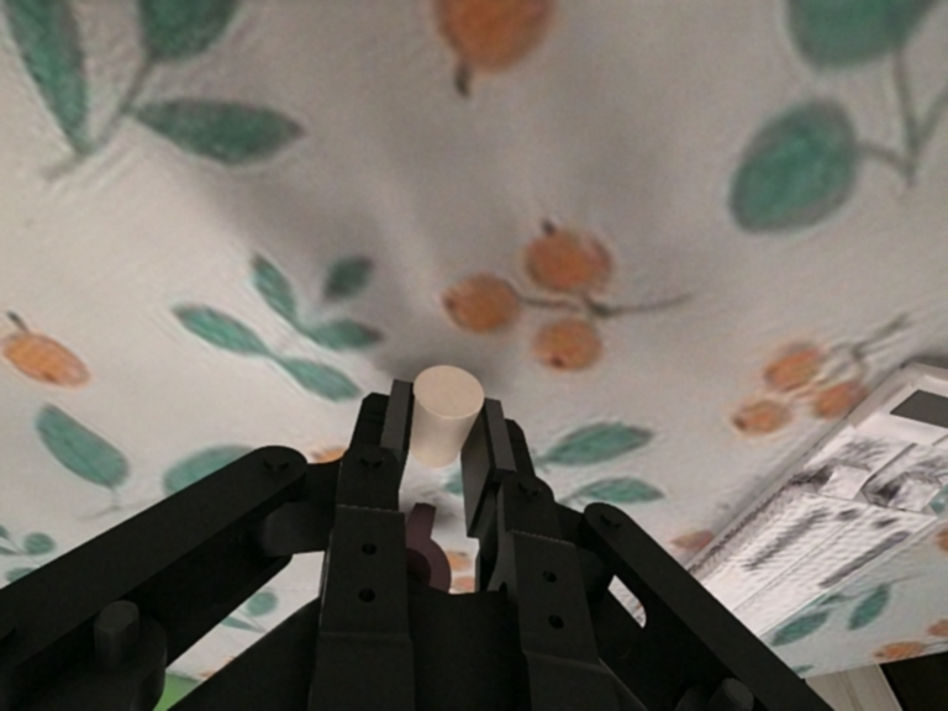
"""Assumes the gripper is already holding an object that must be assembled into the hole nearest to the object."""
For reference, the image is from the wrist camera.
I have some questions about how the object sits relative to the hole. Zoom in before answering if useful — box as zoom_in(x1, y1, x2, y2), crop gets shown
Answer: zoom_in(270, 350, 590, 670)
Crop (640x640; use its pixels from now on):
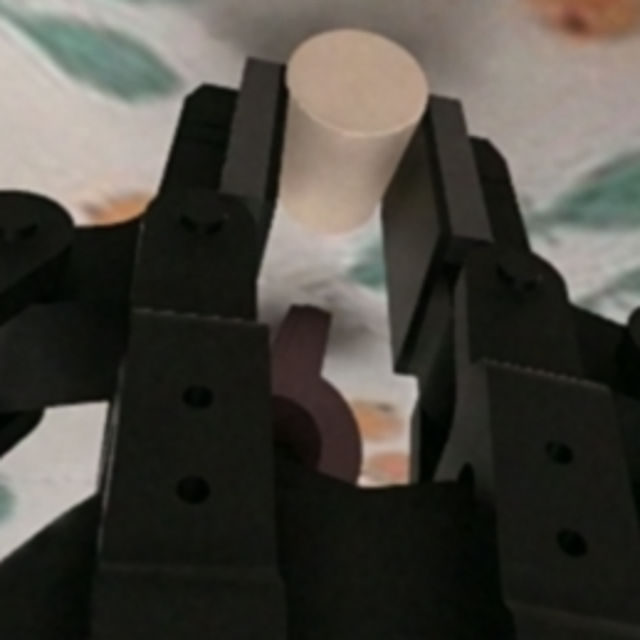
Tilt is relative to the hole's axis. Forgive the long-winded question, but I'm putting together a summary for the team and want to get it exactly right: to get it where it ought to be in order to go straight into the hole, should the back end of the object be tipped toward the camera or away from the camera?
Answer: Away
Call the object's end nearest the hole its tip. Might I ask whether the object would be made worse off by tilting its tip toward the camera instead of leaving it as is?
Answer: No
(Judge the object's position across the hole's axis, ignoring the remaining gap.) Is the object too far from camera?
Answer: Yes
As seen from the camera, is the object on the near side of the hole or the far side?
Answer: far
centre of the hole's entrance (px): (267, 444)
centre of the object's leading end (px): (327, 193)
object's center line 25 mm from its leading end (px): (356, 87)
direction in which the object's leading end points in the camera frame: [-0.21, 0.71, 0.67]
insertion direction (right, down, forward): [-0.21, 0.74, 0.64]
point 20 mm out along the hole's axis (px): (283, 386)
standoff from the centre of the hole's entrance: 54.6 mm
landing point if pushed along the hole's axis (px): (280, 376)
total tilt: 3 degrees
